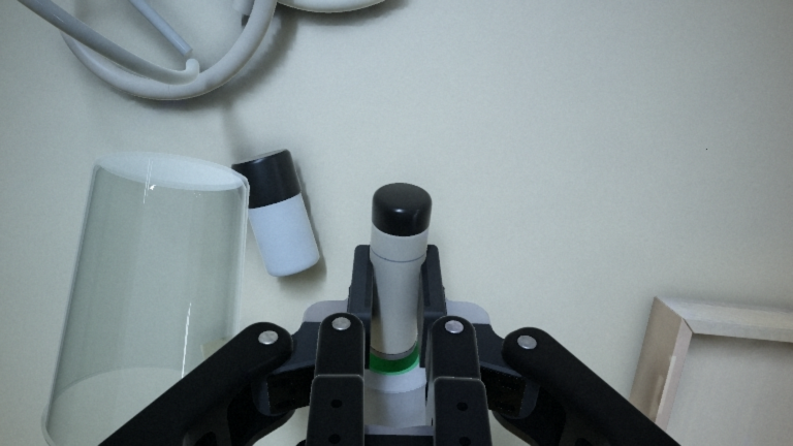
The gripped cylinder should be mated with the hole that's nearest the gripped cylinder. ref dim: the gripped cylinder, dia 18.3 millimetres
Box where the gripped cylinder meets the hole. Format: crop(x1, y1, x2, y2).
crop(240, 146, 540, 446)
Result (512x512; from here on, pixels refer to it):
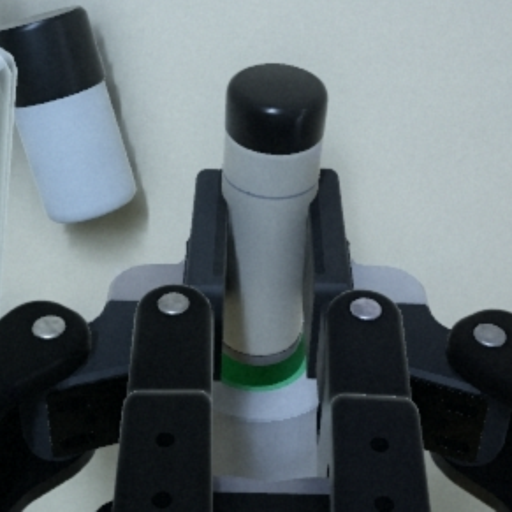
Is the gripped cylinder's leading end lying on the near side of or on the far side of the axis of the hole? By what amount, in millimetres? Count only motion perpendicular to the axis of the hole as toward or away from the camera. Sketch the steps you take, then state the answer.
Leading end at x=257, y=334, hole at x=255, y=349
Gap along the axis ≈ 8.5 mm
Pushed straight in, it lands at x=255, y=364
Its miss has a component of 14.9 px to the near side
Scale that way ≈ 3.34 px/mm
Offset = 14.9 / 3.34 = 4.5 mm
Final answer: 4.5 mm to the near side
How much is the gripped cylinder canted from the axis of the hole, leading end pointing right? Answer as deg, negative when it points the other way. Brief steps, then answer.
Leading end at x=257, y=334
50 mm back along its center line: x=274, y=132
If it were straight, that would be at x=272, y=130
The difference has a component of 2.3 px right
At about 5.5 px/mm, that's 2.3 / 5.5 = 0.4 mm
Its rear end leans asin(0.4 / 50) = 0° that way
Final answer: 0
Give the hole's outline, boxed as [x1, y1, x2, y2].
[205, 315, 304, 386]
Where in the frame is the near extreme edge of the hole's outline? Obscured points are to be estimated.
x=252, y=386
